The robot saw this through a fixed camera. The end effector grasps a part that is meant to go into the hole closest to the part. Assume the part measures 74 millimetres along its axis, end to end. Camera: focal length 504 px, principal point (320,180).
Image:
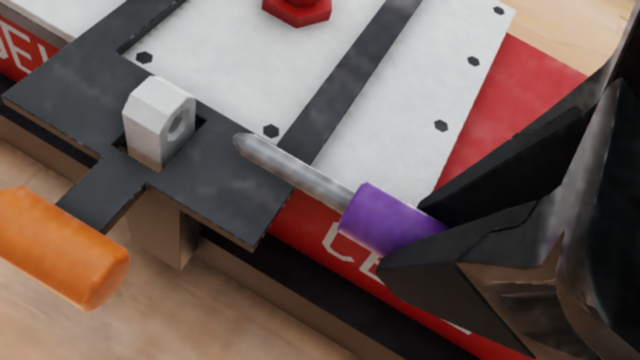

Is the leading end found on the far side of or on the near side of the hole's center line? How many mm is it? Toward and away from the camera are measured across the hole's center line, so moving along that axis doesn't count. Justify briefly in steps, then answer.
Leading end at (234,136), hole at (178,124)
Gap along the axis ≈ 16.7 mm
Pushed straight in, it lands at (180,104)
Its miss has a component of 9.2 px to the near side
Scale that way ≈ 1.39 px/mm
Offset = 9.2 / 1.39 = 6.6 mm
Answer: Near side, 6.6 mm

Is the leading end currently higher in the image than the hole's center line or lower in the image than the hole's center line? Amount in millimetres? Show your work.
Leading end at (234,136), hole at (178,124)
Gap along the axis ≈ 16.7 mm
Pushed straight in, it lands at (180,104)
Its miss has a component of 18.1 px toward the top of the picture
Scale that way ≈ 3.76 px/mm
Offset = 18.1 / 3.76 = 4.8 mm
Answer: Higher, 4.8 mm

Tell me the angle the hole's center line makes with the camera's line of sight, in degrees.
70°

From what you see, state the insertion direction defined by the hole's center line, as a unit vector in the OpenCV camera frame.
[-0.86, -0.51, 0.06]

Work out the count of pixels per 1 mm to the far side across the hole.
1.3

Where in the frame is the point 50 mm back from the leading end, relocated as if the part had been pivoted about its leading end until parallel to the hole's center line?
(403,236)

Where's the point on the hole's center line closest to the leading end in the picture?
(230,155)
